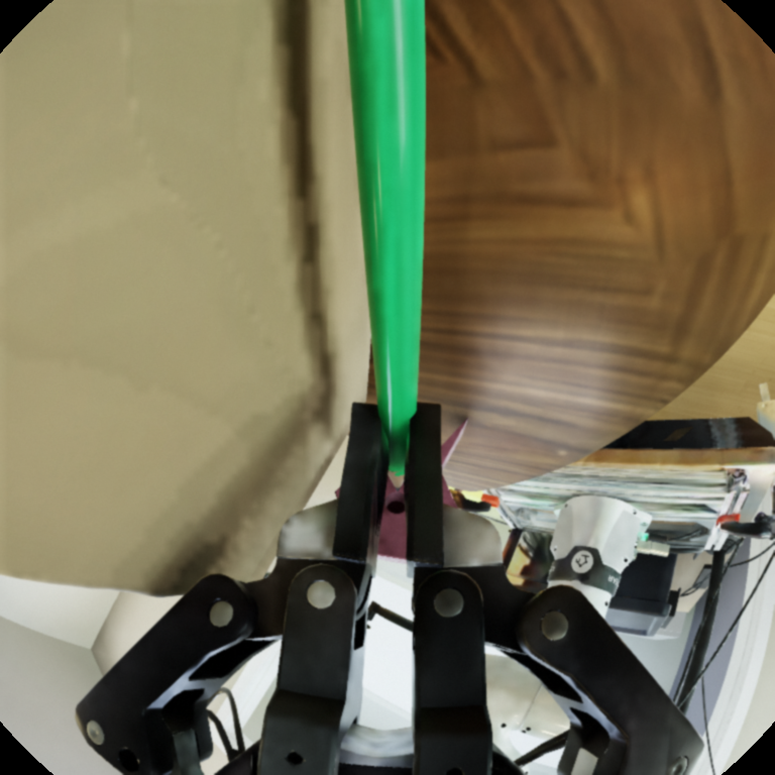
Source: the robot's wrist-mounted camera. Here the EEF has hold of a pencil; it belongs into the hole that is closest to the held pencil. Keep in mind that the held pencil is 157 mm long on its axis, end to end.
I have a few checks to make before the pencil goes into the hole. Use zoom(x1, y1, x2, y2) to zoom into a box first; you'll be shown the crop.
zoom(340, 450, 450, 560)
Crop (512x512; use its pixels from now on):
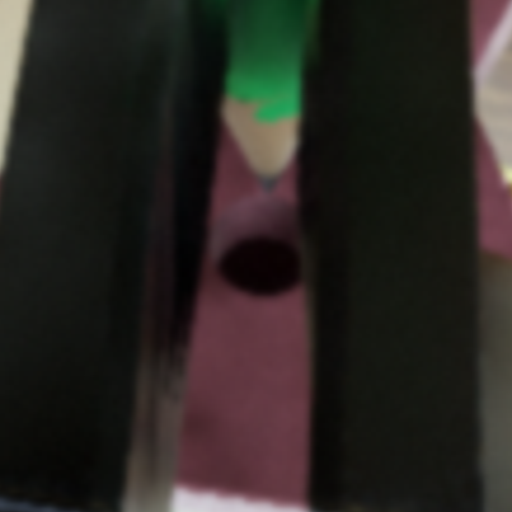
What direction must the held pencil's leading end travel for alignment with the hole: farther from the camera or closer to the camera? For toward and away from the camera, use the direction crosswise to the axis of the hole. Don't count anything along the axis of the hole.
closer
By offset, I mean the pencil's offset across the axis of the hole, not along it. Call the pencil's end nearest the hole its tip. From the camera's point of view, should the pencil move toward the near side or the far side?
Toward the near side.
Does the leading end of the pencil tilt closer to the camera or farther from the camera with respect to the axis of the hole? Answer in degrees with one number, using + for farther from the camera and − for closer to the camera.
-5
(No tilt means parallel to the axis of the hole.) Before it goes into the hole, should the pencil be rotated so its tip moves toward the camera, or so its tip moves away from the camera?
It should be rotated so its tip moves away from the camera.
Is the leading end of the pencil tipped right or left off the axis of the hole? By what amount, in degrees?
right, 1°
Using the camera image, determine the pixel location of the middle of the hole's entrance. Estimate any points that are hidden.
(263, 245)
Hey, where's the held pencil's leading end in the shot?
(268, 191)
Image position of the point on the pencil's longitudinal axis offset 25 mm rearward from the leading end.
(265, 38)
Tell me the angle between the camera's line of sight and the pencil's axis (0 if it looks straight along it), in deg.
22°
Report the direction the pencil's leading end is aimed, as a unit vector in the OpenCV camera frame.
[0.03, 0.63, 0.78]
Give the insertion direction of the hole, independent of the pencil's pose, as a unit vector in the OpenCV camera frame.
[0.02, 0.56, 0.83]
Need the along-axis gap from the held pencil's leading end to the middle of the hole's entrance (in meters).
0.0086 m
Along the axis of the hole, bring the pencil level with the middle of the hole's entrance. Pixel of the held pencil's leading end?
(268, 223)
